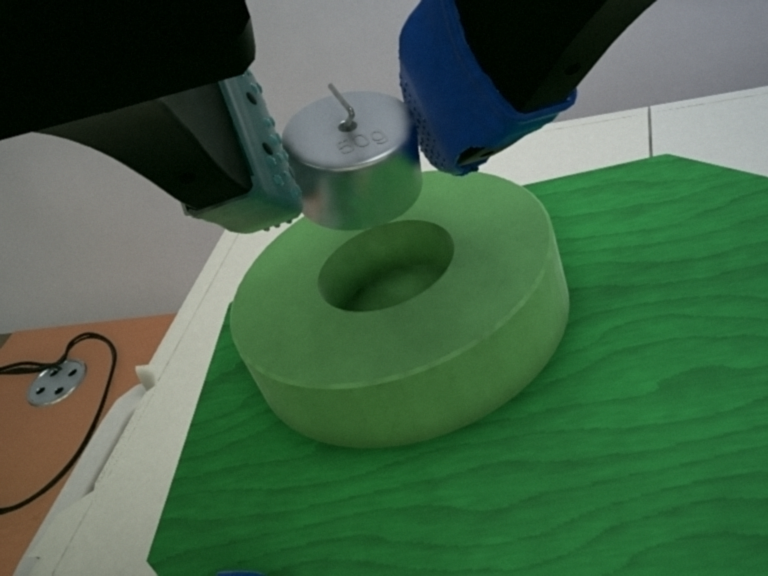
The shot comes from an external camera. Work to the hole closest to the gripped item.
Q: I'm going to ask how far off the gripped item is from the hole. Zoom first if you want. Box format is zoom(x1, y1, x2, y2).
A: zoom(160, 0, 550, 390)
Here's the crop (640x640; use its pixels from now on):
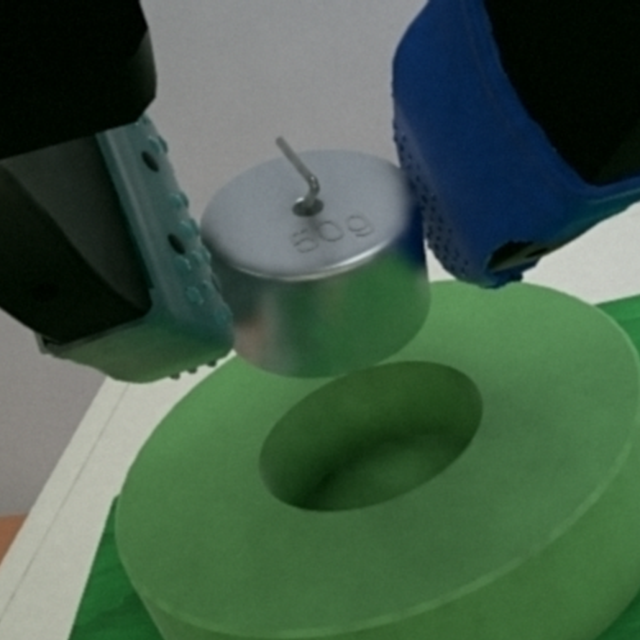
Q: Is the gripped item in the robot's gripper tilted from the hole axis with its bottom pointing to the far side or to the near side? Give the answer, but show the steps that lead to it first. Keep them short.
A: If it were straight, the gripped item would be seen about 61° from end-on
It's seen about 52° from end-on
Its upper end leans 61 - 52 = 9° to the near side, so its bottom points to the far side
So: far side
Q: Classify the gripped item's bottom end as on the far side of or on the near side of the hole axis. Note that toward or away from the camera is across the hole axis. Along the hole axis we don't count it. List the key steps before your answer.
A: Bottom at [327, 312], hole at [369, 432]
Gap along the axis ≈ 16.9 mm
Pushed straight in, it lands at [371, 424]
Its miss has a component of 6.6 px to the far side
Scale that way ≈ 4.52 px/mm
Offset = 6.6 / 4.52 = 1.5 mm
So: far side
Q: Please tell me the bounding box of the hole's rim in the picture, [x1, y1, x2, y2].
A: [258, 360, 482, 511]
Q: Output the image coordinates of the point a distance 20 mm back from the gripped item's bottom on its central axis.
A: [300, 166]
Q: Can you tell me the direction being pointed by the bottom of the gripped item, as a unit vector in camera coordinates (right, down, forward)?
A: [0.12, 0.70, 0.70]
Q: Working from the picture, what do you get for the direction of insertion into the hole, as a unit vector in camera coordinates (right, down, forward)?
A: [0.31, 0.75, 0.58]
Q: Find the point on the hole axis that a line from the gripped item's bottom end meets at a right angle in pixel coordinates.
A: [324, 320]
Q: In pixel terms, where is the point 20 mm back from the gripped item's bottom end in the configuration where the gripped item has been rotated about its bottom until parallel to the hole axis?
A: [267, 162]
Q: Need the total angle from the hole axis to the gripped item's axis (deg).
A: 13°
